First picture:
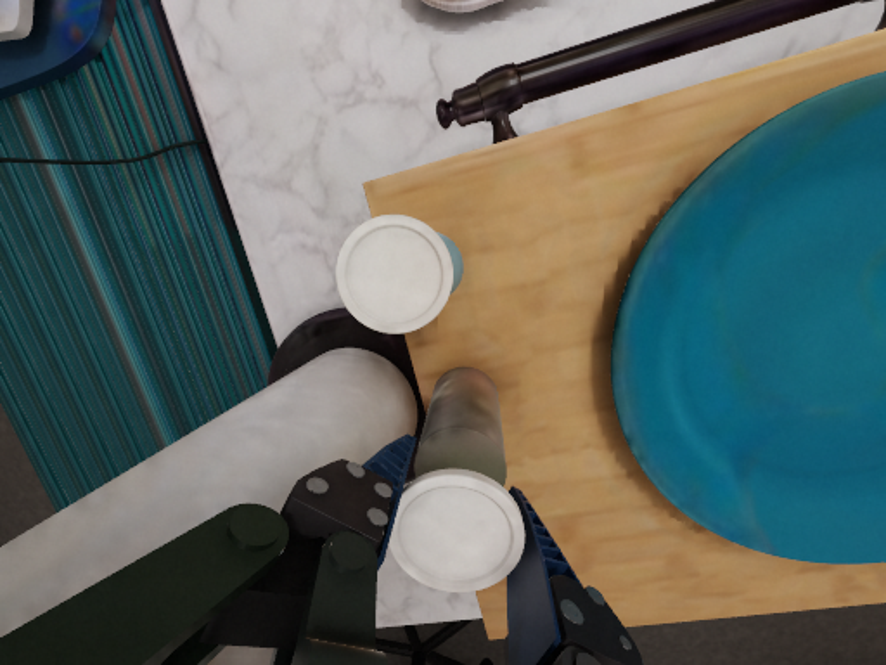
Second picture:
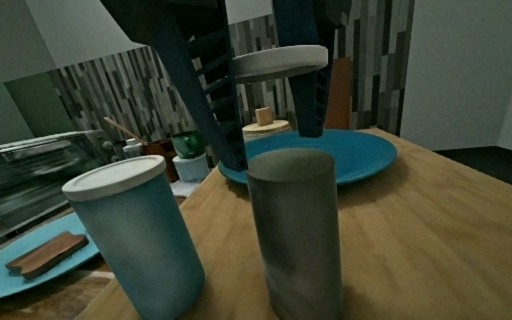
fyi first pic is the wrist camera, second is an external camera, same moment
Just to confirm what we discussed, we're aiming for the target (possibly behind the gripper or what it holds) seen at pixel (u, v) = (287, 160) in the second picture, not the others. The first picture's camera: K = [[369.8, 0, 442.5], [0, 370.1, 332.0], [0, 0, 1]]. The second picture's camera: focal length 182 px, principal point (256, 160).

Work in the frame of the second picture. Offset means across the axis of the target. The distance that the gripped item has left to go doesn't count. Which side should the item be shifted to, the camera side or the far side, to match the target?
The camera side, 1.5 mm.

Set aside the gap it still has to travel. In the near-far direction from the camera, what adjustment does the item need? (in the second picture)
Move it nearer the camera.

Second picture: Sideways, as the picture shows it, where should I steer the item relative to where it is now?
Further right
